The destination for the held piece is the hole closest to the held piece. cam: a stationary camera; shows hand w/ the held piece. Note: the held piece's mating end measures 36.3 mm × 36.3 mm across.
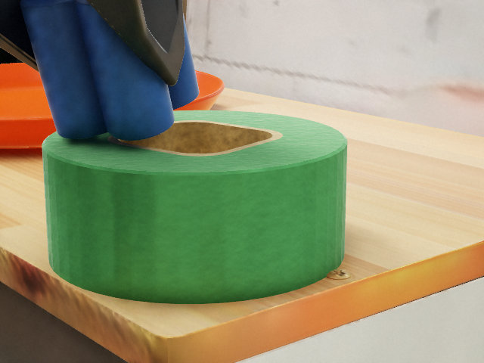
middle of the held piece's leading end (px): [129, 111]
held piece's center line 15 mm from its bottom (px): [117, 64]
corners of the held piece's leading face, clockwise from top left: [45, 138], [104, 84], [208, 85], [158, 142]
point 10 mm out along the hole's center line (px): [195, 102]
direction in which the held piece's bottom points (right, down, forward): [0.16, 0.86, 0.48]
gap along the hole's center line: 7 mm
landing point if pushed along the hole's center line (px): [129, 134]
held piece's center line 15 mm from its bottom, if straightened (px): [127, 60]
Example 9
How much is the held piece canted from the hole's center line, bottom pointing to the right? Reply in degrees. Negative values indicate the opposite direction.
10.5
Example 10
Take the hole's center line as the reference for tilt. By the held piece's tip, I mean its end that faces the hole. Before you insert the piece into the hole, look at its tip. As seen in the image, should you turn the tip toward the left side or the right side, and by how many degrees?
The left side, 10.5 degrees
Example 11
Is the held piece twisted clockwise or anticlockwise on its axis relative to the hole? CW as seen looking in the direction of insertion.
anticlockwise
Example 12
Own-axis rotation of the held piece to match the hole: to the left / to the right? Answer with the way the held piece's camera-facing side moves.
left
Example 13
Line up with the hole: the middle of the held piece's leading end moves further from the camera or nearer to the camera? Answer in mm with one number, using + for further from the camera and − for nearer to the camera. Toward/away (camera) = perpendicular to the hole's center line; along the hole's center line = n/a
-4
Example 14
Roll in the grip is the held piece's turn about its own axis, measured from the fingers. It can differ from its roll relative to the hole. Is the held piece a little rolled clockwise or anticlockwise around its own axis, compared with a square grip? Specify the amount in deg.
3.4° anticlockwise
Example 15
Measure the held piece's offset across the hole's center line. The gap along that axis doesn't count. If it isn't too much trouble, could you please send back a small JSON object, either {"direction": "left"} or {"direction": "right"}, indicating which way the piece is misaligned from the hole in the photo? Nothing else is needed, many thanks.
{"direction": "left"}
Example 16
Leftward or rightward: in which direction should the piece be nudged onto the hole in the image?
Rightward
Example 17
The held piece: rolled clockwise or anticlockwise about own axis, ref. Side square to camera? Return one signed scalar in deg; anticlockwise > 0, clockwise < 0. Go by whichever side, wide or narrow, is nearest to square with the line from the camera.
-32.4
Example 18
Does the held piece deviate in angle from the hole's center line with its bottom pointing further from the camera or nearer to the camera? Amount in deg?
13.9° further
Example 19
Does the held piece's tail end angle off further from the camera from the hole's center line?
no
